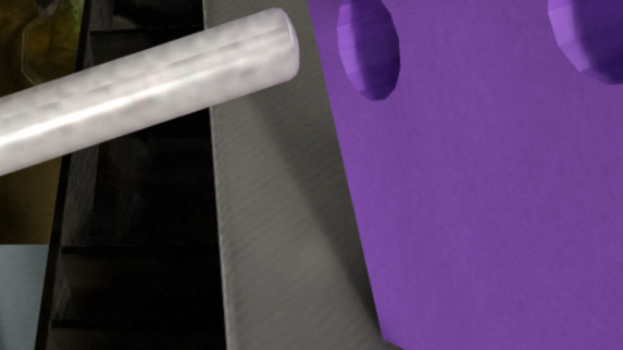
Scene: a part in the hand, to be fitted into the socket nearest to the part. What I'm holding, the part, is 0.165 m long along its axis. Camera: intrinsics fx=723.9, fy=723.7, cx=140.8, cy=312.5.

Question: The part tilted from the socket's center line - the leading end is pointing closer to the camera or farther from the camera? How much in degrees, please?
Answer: closer, 9°
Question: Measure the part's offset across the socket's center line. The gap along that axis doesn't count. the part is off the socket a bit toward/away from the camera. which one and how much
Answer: toward, 3.4 mm
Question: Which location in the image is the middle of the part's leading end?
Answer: (290, 41)
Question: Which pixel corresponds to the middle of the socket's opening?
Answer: (367, 46)
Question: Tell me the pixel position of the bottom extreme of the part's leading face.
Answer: (298, 77)
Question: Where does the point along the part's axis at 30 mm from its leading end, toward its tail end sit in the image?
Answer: (66, 112)
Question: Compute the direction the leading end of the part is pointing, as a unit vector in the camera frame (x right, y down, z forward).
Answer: [0.95, -0.31, 0.02]
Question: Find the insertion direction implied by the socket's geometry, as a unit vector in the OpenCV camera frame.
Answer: [0.92, -0.36, 0.15]
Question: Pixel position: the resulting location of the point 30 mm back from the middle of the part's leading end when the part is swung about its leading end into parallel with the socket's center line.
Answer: (70, 116)
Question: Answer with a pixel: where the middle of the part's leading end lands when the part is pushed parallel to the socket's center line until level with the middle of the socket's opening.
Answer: (373, 12)
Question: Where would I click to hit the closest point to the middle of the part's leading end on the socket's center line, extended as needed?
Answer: (286, 74)
